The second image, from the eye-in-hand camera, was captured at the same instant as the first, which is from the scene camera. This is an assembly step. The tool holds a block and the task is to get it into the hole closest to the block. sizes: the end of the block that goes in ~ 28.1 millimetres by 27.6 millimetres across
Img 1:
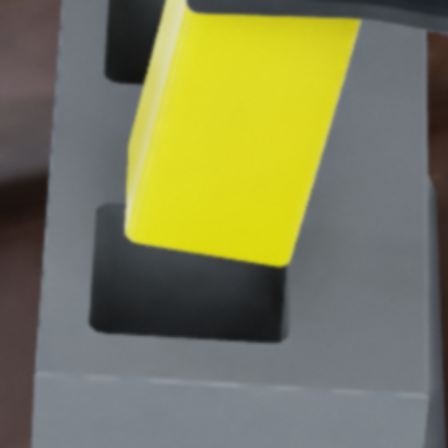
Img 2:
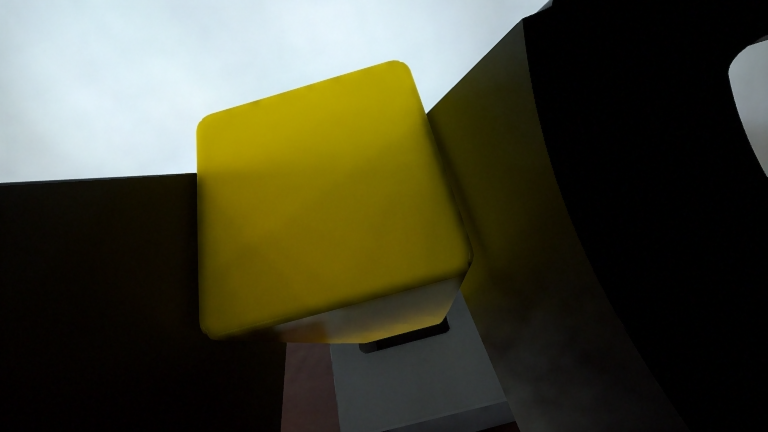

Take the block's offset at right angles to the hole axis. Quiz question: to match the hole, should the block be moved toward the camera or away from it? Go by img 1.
Toward it

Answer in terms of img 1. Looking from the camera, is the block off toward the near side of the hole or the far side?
Far side

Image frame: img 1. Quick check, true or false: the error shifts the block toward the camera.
False

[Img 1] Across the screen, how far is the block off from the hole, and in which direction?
2.0 mm to the right

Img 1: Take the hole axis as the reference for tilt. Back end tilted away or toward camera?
away

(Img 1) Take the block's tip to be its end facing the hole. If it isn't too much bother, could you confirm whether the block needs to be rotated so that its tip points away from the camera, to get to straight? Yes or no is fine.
Yes

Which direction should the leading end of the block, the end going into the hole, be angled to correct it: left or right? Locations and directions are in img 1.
right
